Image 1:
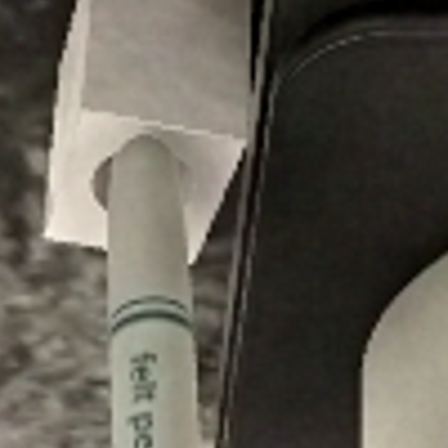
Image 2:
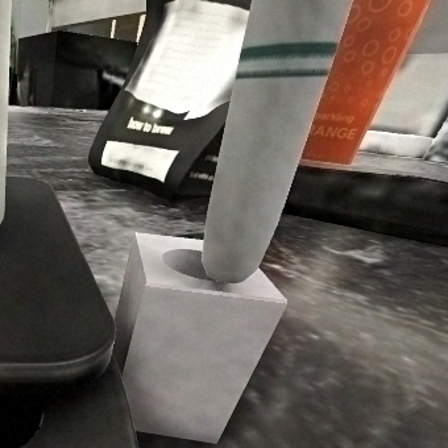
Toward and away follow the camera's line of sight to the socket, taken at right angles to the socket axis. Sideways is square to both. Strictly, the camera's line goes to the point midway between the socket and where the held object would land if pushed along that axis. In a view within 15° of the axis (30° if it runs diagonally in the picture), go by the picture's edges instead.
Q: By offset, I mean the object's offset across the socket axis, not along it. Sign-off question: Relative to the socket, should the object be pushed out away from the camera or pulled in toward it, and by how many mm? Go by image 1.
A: Out away from the camera, 8.4 mm

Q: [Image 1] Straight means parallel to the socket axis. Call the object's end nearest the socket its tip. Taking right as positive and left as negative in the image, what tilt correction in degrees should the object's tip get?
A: 5.0°
